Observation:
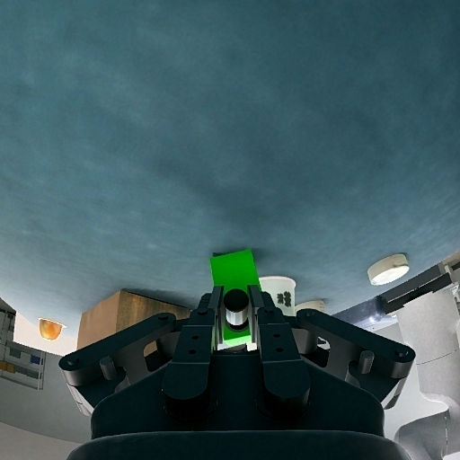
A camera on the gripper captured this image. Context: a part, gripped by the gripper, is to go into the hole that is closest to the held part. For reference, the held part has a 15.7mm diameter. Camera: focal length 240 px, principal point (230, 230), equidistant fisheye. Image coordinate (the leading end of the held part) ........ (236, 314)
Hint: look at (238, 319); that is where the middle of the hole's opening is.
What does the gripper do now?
Tilt the part's rear end 4° to the left, pivoting on its leading end. Shift the part 1 mm toward the bottom of the picture. Then guide it straight in.
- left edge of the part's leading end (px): (225, 314)
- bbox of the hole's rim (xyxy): [227, 308, 249, 329]
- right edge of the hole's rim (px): (249, 318)
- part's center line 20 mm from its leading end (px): (236, 306)
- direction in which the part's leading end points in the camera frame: [0.03, 0.57, 0.82]
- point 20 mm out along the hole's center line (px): (235, 312)
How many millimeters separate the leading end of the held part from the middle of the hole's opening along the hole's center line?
Unclear when looking along the axis: probably 0 to 16 mm. A side view would settle it.
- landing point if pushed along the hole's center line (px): (237, 318)
